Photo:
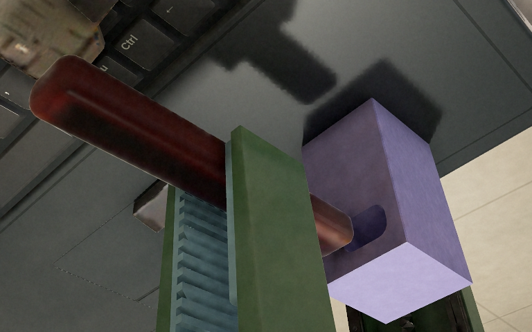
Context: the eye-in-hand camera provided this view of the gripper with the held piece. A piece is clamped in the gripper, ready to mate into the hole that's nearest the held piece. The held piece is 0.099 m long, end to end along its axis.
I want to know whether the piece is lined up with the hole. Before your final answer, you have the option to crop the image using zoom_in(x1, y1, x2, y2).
zoom_in(270, 160, 420, 310)
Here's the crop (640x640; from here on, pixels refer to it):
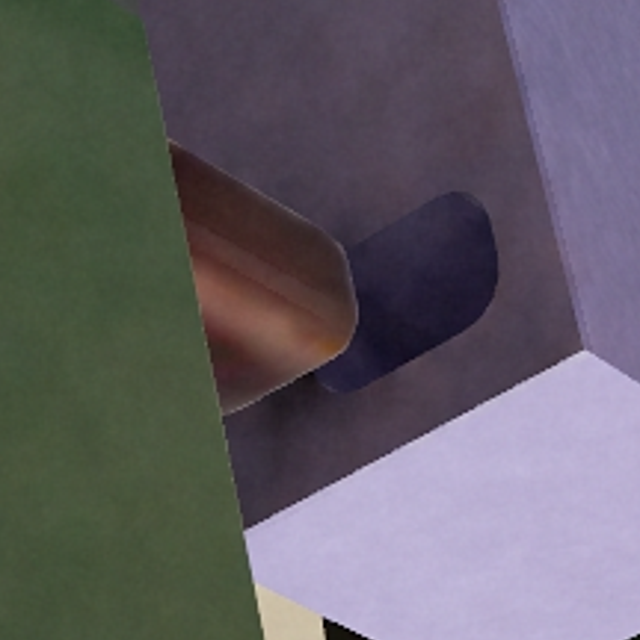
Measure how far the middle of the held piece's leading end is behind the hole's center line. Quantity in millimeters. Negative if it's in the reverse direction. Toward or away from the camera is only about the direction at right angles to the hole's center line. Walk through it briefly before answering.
Leading end at [289, 338], hole at [398, 292]
Gap along the axis ≈ 3.7 mm
Pushed straight in, it lands at [322, 357]
Its miss has a component of 31.8 px away from the viewer
Scale that way ≈ 9.69 px/mm
Offset = 31.8 / 9.69 = 3.3 mm
Answer: 3.3
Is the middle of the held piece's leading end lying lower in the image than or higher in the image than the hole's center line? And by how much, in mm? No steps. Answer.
Lower, 6.9 mm
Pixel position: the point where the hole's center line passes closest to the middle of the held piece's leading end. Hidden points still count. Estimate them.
[366, 272]
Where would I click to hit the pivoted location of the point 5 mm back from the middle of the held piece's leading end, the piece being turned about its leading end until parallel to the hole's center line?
[244, 312]
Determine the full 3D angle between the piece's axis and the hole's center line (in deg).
2 degrees
